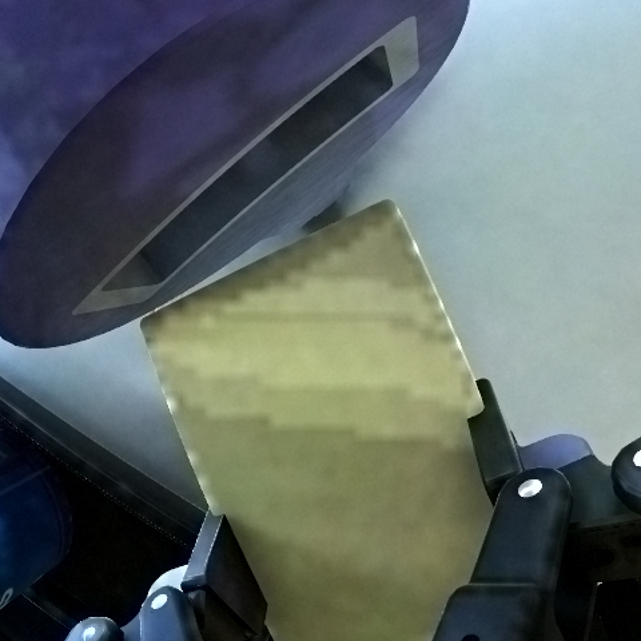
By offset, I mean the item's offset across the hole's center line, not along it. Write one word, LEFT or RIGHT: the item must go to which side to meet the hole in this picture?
RIGHT
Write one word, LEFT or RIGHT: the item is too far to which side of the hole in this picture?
LEFT
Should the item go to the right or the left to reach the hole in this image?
The right
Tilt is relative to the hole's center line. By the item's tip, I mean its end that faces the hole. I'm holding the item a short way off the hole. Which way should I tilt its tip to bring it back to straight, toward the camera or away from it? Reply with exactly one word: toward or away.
toward
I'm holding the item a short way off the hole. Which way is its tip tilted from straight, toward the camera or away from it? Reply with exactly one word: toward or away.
away
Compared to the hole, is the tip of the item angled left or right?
Right.
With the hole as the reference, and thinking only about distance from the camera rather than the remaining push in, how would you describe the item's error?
Further from the camera than the target
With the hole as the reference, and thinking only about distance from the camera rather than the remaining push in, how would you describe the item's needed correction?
Closer to the camera
